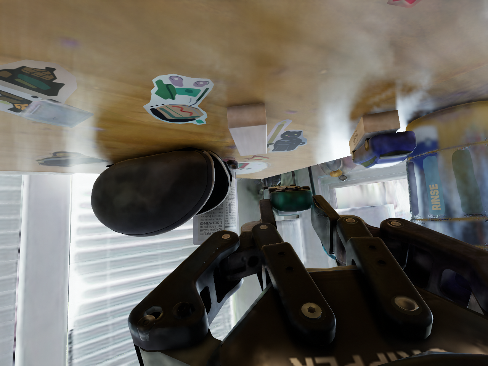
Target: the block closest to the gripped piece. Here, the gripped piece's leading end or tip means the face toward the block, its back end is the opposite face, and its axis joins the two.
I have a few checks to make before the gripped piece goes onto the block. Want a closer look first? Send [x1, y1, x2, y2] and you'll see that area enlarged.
[200, 70, 390, 260]
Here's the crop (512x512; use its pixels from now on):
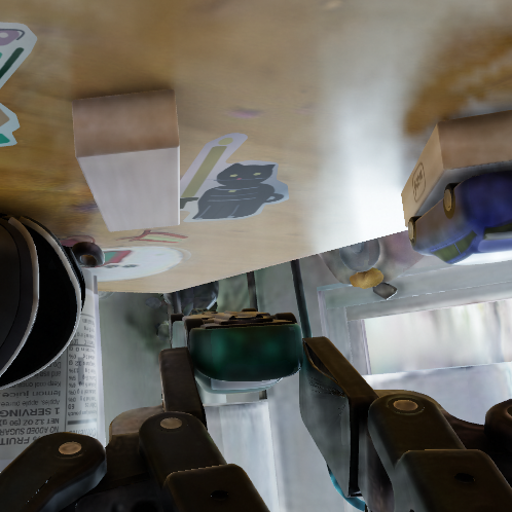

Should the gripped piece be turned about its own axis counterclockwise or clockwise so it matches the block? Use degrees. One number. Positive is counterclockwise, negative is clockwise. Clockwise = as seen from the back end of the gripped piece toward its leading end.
5

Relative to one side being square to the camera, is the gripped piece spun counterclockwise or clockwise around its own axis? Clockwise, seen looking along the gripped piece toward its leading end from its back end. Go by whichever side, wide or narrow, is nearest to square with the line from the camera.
clockwise

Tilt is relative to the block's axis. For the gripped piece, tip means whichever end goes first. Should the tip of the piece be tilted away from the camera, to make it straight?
Yes

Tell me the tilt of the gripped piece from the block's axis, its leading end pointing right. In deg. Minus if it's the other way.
1

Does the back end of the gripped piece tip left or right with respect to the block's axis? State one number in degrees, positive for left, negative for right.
1

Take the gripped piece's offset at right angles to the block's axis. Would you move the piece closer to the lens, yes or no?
No

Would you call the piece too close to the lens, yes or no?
Yes

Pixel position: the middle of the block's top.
[137, 197]

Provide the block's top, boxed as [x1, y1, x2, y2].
[73, 146, 181, 232]

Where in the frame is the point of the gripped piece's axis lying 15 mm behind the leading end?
[228, 366]

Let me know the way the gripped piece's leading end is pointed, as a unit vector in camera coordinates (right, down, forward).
[-0.07, -1.00, -0.01]

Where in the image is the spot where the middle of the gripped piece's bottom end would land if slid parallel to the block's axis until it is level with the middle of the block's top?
[212, 188]

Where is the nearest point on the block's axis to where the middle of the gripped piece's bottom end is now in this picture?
[147, 319]
